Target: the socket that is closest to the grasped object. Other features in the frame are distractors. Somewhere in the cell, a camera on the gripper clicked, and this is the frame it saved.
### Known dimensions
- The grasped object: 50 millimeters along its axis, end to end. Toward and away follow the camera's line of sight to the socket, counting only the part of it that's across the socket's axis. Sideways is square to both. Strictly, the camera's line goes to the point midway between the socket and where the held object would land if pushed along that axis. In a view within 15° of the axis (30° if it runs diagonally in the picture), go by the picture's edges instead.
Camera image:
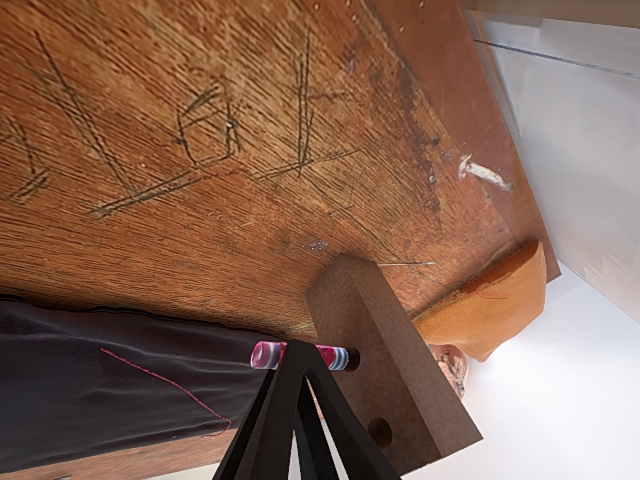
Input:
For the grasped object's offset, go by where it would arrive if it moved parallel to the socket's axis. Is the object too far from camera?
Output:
Yes

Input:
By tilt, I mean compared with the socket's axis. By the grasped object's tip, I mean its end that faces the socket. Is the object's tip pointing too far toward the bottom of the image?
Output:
Yes

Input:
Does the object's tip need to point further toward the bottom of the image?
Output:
No

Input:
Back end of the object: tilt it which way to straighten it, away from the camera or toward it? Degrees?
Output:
Toward the camera, 2°
